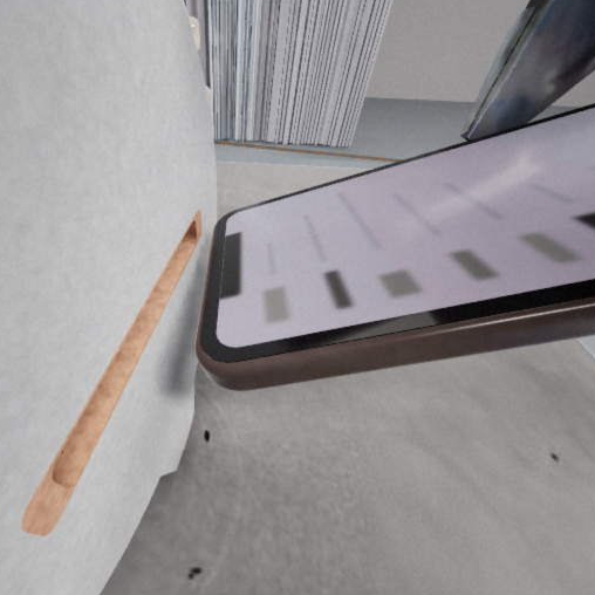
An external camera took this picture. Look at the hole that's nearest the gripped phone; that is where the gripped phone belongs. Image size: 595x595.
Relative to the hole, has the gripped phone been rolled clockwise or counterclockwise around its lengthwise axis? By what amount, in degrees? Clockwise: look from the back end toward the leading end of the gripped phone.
4° clockwise
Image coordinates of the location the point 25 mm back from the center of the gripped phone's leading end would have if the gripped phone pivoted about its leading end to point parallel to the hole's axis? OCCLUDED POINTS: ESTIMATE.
(289, 292)
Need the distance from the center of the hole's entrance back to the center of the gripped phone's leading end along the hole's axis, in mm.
10.1
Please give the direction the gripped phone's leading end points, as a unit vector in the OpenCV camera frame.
[-0.95, 0.21, 0.21]
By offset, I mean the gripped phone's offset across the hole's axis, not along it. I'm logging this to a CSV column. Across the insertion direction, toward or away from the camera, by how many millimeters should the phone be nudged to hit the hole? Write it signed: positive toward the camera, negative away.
16.7
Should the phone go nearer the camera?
Yes
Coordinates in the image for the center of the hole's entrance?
(152, 311)
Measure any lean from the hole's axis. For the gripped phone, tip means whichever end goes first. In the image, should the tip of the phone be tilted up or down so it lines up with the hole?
up
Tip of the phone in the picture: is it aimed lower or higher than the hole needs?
lower
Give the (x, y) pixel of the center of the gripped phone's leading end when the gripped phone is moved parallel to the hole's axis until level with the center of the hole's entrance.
(178, 275)
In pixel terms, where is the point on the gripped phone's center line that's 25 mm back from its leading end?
(288, 260)
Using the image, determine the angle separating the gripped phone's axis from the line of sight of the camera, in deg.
74
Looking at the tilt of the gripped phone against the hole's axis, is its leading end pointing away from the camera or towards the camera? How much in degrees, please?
6° away
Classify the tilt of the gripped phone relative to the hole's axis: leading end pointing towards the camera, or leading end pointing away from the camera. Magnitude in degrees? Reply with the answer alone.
6° away
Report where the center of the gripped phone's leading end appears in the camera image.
(209, 280)
